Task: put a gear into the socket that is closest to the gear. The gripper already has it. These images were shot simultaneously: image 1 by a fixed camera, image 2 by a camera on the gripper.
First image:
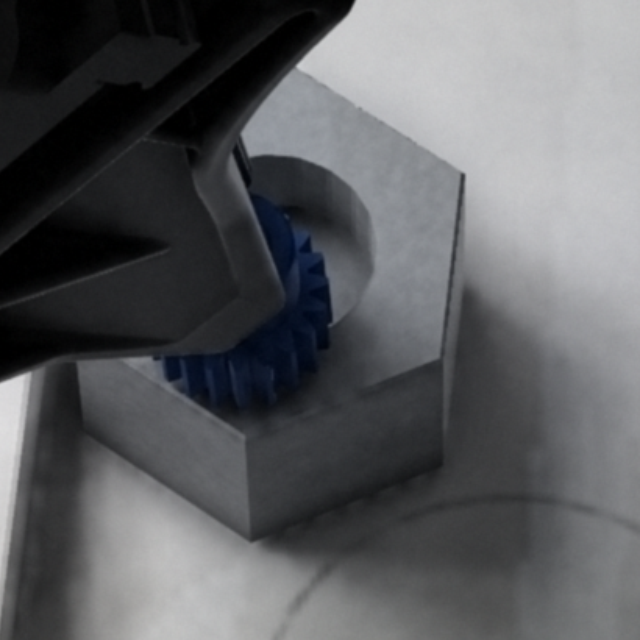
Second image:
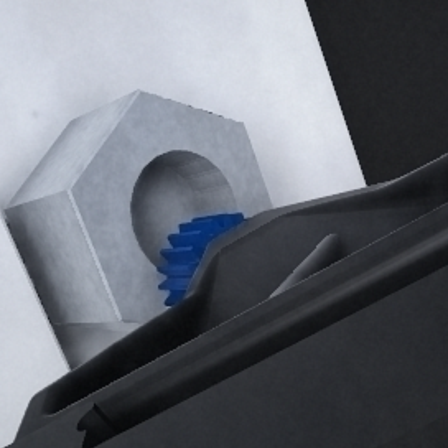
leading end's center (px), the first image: [239, 326]
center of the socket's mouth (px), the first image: [269, 248]
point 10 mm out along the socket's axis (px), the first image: [267, 209]
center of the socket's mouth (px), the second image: [187, 215]
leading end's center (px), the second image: [205, 273]
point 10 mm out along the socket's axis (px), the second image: [217, 208]
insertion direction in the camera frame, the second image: [-0.63, 0.05, 0.77]
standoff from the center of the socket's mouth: 1.9 mm
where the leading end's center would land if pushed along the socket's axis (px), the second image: [199, 274]
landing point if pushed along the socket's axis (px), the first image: [240, 333]
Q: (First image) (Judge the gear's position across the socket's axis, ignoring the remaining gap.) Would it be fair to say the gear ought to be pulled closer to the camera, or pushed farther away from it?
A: pushed
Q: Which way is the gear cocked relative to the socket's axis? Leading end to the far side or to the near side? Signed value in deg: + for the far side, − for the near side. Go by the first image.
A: +1
